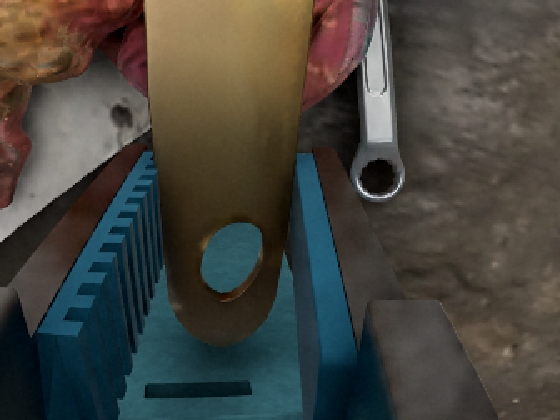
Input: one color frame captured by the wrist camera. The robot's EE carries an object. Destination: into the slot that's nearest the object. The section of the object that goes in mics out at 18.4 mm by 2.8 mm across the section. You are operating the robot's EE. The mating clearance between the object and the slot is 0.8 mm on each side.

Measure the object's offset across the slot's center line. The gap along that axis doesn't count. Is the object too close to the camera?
No.
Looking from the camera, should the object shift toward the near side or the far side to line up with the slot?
Near side
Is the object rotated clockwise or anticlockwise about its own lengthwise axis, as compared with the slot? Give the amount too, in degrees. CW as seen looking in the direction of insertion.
Anticlockwise, 2°
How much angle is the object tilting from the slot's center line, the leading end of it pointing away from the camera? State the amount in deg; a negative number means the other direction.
2
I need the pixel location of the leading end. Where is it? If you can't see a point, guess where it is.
(222, 343)
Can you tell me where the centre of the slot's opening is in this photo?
(197, 390)
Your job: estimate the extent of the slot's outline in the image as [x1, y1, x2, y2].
[143, 380, 252, 399]
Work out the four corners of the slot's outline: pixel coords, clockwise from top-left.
(145, 383), (249, 380), (252, 395), (143, 399)
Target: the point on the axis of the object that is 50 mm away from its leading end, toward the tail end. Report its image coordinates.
(222, 55)
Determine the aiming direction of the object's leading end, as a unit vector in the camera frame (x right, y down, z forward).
[-0.04, 0.90, 0.44]
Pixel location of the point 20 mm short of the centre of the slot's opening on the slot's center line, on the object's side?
(191, 299)
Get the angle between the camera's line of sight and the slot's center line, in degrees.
49°
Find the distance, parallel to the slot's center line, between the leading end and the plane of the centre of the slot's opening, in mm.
9.0 mm
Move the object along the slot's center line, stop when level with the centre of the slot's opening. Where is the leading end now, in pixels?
(223, 380)
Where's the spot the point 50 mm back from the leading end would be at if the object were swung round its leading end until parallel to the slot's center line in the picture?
(219, 54)
